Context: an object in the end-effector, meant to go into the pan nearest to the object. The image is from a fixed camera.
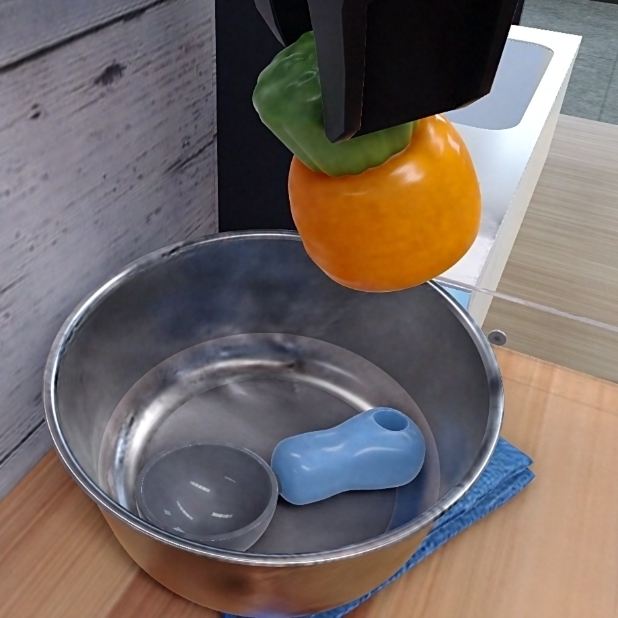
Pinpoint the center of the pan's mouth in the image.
(276, 355)
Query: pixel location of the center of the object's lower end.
(396, 235)
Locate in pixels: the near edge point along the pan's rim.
(239, 549)
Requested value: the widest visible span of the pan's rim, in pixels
437
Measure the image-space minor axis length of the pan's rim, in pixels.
314
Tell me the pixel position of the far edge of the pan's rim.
(298, 238)
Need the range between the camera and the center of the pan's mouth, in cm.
18.0 cm
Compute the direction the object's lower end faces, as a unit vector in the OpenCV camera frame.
[0.36, 0.65, 0.66]
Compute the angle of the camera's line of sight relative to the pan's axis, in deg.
47
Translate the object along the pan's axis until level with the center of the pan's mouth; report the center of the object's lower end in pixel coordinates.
(375, 365)
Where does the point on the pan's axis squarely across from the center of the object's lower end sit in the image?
(282, 226)
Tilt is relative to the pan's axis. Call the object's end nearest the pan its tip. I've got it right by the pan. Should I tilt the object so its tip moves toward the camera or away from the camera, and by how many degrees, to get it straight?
Tip toward the camera, 12°
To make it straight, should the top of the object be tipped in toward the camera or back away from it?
It should be tipped 12 degrees back away from the camera.
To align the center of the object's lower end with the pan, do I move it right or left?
Left
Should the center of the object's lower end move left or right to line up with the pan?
Left
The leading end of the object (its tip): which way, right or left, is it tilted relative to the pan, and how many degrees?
Right, 22°
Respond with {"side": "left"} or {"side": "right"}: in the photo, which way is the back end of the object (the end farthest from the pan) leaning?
{"side": "left"}
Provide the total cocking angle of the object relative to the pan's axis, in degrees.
25
